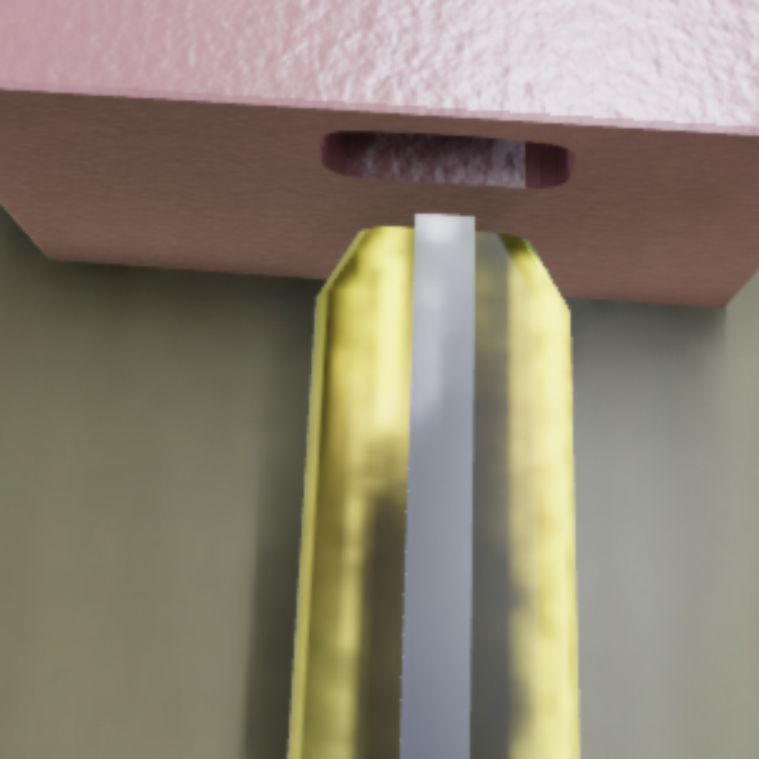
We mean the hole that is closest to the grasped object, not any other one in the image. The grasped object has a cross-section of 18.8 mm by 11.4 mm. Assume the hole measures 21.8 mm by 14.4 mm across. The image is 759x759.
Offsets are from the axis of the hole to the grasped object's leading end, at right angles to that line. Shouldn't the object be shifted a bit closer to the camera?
No

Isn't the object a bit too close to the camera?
Yes
